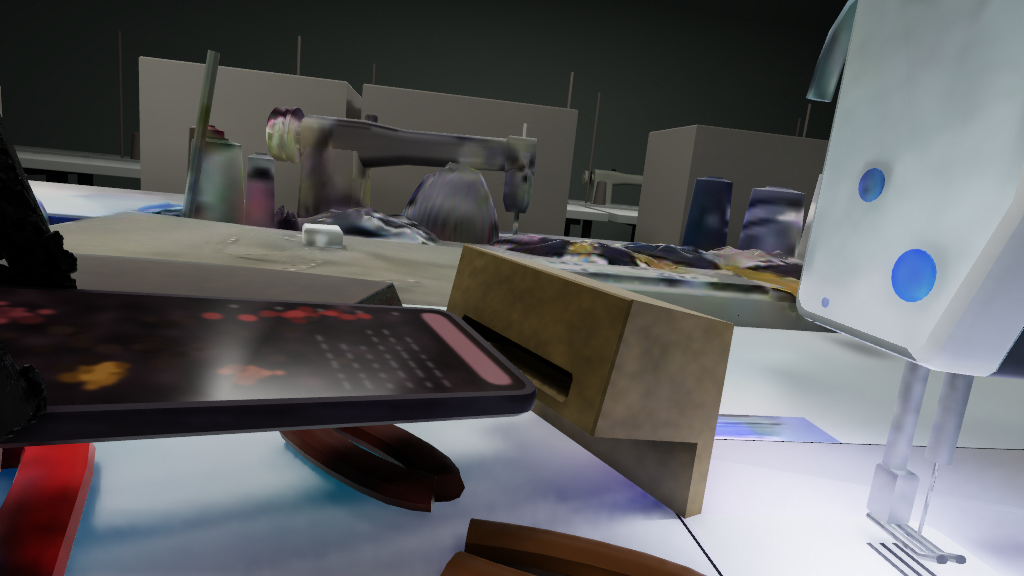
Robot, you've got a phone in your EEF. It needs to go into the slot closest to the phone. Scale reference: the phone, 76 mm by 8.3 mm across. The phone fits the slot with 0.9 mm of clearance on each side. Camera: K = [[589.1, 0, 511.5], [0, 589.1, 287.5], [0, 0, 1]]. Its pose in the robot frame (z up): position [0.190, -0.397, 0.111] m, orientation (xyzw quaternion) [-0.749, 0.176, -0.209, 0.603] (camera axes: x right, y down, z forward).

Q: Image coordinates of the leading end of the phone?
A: (491, 355)

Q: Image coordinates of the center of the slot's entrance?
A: (506, 352)

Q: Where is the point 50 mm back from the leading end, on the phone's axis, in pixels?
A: (358, 354)

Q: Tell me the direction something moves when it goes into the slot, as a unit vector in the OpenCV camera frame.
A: [0.81, 0.18, 0.55]

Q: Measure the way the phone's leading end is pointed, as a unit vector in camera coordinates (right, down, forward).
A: [0.84, 0.07, 0.54]

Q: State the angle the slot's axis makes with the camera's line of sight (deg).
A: 56°

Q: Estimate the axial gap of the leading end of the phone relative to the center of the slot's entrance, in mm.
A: 4 mm

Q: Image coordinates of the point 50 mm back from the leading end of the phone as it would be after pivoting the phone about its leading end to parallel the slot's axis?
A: (361, 336)

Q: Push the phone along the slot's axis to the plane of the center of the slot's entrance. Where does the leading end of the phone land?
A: (501, 356)

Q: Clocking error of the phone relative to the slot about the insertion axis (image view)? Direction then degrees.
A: CW 7 deg

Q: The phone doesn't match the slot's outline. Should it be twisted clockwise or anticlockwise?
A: anticlockwise

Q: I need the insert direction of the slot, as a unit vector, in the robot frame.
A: [0.98, 0.00, -0.20]

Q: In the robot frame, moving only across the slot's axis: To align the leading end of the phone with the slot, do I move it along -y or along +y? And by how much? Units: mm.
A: -y, 3 mm

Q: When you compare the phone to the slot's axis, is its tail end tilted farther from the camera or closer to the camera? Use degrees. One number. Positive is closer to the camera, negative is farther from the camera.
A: -1

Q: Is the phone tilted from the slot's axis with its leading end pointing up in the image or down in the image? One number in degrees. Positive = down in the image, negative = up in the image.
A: -7

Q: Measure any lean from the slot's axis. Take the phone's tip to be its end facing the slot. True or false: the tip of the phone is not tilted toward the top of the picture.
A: False

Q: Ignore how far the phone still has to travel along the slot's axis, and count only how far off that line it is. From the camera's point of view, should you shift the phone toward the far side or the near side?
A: The near side

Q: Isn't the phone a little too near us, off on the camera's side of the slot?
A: No
